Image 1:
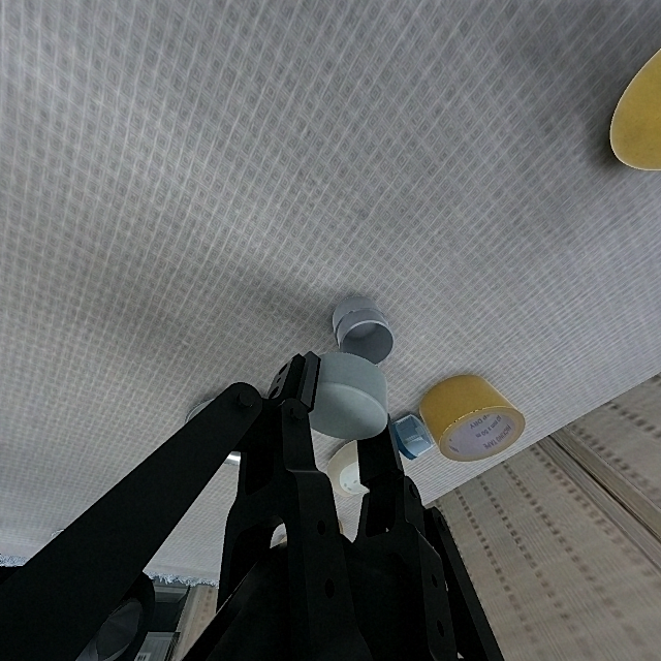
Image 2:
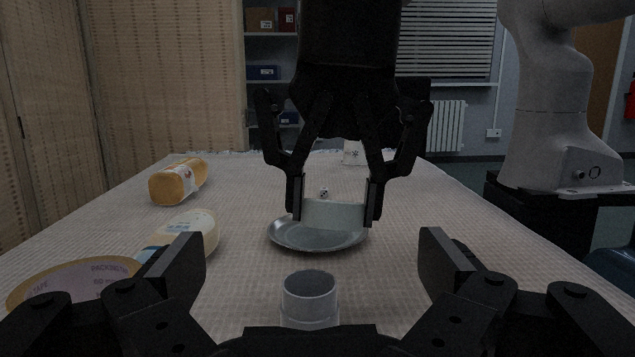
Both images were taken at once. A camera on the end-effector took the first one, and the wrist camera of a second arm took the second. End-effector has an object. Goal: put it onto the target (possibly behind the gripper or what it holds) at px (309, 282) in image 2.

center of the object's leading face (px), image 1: [344, 382]
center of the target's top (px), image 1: [367, 345]
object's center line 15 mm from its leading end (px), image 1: [339, 404]
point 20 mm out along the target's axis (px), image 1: [373, 360]
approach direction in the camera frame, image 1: [-0.06, -0.47, 0.88]
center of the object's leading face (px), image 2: [331, 227]
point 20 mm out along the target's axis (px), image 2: [309, 260]
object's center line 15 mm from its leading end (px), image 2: [332, 209]
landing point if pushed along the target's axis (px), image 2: [331, 272]
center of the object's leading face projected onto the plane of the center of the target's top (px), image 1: [337, 346]
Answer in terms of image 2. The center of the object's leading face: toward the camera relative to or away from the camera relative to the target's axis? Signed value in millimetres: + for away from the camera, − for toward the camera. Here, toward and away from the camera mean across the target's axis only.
15.4
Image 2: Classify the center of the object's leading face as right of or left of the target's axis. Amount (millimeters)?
18.2 mm right
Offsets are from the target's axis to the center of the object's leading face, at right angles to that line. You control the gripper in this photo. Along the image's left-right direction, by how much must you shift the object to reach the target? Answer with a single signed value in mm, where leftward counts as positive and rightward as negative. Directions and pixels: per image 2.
+18.2 mm
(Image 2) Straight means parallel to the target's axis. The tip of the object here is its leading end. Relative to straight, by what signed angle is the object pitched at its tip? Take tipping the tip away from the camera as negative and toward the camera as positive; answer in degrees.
+18°
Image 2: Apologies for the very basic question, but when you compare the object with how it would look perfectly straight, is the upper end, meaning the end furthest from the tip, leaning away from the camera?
Yes
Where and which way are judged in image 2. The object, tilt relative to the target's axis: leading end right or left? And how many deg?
5 degrees left
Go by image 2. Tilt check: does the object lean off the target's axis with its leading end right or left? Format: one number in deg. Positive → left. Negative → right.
5
